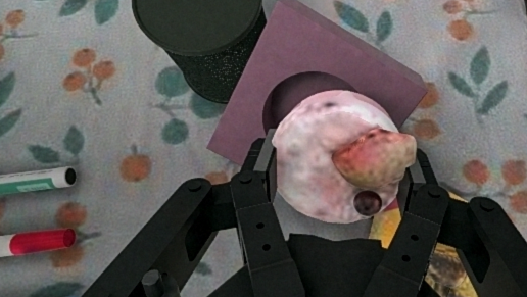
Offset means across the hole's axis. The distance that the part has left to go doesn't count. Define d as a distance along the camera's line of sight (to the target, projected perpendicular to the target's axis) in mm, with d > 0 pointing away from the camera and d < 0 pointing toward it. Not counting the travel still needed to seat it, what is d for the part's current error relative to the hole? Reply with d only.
-8.9
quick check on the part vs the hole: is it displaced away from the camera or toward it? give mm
toward the camera, 8.9 mm
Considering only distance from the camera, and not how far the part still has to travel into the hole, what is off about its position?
It is too close to the camera
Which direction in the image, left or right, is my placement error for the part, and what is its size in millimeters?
Right, 15.8 mm
